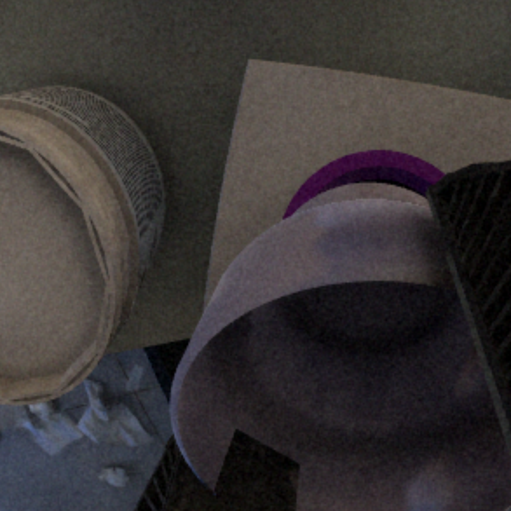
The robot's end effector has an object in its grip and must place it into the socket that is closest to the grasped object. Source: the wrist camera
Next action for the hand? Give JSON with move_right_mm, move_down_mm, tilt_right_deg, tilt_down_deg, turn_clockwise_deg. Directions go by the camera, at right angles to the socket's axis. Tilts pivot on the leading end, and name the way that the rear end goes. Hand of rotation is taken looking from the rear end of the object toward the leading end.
{"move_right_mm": 3.1, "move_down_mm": -4.5, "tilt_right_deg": -1, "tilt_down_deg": -28, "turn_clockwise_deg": 0}
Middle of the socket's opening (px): (379, 251)
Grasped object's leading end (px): (368, 270)
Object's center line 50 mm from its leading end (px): (374, 422)
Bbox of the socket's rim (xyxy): [293, 166, 464, 337]
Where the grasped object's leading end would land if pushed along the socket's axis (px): (368, 268)
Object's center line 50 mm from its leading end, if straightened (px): (368, 280)
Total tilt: 28°
